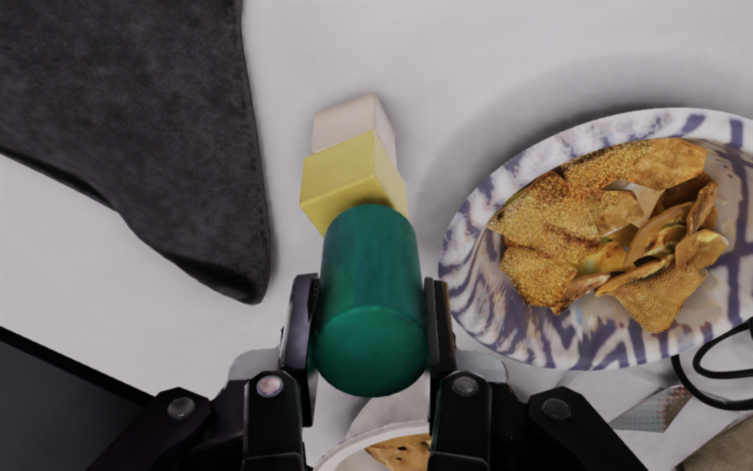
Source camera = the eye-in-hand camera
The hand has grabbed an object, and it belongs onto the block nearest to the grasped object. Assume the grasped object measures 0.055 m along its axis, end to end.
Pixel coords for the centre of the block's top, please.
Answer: (355, 219)

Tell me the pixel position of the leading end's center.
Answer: (370, 244)

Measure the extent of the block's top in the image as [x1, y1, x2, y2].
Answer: [297, 175, 410, 259]

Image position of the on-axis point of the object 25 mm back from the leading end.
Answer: (369, 286)

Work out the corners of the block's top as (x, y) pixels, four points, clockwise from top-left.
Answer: (297, 204), (374, 175), (410, 234), (337, 259)

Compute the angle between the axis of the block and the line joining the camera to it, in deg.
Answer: 42

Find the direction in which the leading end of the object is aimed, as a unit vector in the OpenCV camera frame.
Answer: [0.00, -0.49, 0.87]

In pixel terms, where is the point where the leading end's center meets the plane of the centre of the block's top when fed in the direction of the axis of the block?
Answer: (371, 210)

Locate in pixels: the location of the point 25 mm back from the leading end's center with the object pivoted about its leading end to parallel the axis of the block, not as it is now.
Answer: (368, 302)

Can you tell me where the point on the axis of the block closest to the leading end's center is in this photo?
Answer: (353, 253)

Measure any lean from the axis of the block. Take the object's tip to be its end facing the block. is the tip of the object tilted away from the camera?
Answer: yes

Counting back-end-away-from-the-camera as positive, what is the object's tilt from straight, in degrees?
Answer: -14 degrees

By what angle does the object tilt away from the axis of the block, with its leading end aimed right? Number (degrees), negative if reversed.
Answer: 0

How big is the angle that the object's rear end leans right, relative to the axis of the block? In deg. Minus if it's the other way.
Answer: 0

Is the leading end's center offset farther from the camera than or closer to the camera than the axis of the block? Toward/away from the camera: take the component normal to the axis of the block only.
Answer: closer
